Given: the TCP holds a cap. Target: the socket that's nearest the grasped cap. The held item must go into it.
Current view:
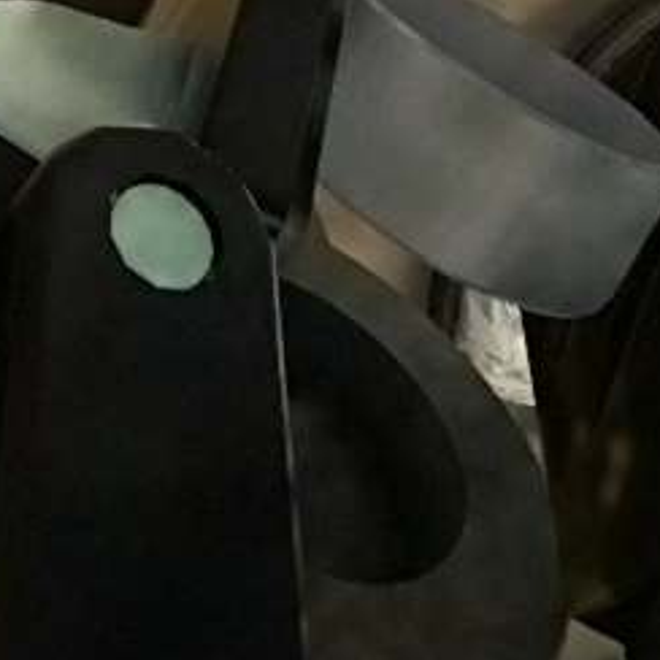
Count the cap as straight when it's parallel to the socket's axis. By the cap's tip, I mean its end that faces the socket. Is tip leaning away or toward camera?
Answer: toward
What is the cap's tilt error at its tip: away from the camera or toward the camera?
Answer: The tip is off by 7° toward the camera.
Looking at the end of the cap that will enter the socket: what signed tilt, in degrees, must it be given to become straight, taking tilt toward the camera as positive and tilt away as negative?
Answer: -7°
